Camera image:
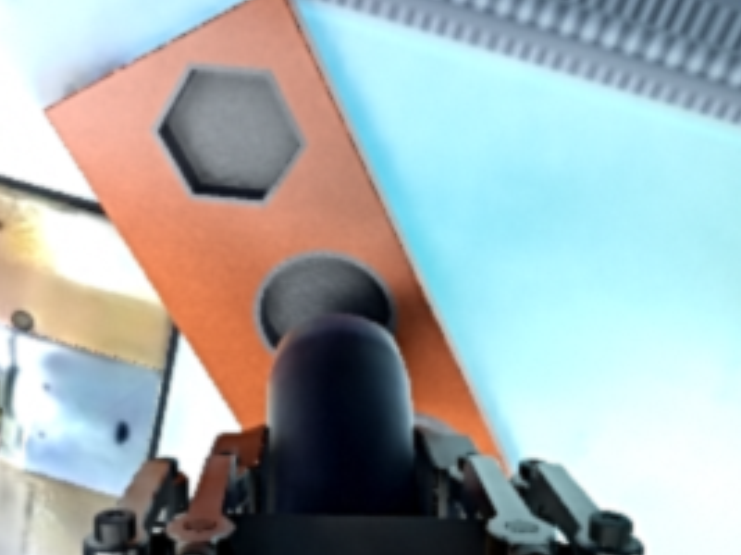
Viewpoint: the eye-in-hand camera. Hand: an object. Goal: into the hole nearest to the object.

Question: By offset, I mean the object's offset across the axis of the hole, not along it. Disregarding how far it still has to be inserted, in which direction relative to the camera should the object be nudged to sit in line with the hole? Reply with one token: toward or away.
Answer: toward

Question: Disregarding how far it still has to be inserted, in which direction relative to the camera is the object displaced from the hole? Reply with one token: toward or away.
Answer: away

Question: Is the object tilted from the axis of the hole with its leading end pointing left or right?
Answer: Left

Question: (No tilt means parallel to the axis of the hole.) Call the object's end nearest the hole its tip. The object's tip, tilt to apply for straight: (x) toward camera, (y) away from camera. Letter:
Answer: y

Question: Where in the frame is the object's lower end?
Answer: (336, 360)

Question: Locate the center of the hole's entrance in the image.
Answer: (324, 317)

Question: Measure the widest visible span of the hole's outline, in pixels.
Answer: 132

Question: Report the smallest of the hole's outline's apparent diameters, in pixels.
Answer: 115

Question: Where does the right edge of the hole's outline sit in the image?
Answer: (389, 329)

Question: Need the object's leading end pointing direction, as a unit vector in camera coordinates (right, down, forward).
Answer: [0.00, -0.61, 0.79]

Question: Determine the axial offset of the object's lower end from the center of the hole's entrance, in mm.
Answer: 11.3

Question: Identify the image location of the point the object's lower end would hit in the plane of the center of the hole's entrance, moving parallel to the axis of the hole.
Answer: (339, 343)
